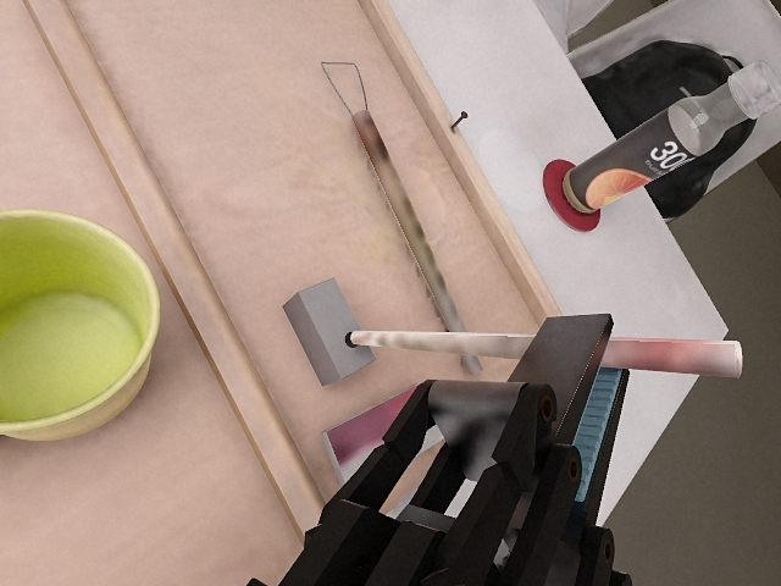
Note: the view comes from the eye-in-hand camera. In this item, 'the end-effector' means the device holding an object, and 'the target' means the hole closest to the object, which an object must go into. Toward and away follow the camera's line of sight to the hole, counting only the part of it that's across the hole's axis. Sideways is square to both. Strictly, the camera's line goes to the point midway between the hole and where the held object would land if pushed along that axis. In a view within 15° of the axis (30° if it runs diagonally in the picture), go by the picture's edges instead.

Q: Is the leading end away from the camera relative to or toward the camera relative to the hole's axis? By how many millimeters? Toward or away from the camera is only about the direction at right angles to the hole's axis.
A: 0.5 mm toward
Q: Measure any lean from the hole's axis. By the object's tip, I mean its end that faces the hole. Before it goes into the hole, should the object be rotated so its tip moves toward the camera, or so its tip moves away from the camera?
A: It should be rotated so its tip moves away from the camera.
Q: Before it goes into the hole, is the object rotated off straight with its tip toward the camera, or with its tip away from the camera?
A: It's rotated with its tip toward the camera.
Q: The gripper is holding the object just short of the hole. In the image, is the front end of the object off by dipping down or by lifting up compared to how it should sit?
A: up
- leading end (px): (356, 337)
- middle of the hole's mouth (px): (352, 339)
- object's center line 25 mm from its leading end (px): (382, 339)
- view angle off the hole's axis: 27.9°
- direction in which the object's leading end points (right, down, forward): [-0.66, 0.04, 0.75]
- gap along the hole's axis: 6.9 mm
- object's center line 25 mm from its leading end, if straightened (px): (375, 327)
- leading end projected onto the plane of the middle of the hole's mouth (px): (351, 339)
